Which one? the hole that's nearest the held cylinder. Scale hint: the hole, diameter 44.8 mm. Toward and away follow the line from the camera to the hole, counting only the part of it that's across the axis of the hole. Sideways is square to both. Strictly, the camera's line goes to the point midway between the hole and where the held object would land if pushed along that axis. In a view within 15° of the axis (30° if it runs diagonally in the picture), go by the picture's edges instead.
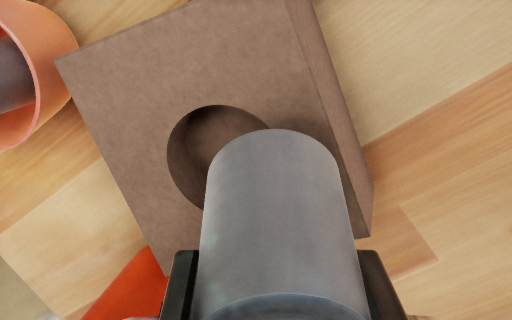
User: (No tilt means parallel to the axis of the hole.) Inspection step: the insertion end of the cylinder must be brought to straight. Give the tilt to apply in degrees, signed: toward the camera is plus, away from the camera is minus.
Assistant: -5.1°
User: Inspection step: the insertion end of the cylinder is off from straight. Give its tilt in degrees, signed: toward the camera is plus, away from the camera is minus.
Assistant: 5.1°
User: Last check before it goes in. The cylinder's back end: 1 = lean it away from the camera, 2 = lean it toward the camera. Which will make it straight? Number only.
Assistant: 2
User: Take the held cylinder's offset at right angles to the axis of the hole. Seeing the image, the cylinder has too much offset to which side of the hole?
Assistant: The right
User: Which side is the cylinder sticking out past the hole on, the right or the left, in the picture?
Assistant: right
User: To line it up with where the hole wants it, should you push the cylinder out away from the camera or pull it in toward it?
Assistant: Push out
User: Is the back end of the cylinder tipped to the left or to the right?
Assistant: right
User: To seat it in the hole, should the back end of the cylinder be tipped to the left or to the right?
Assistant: left
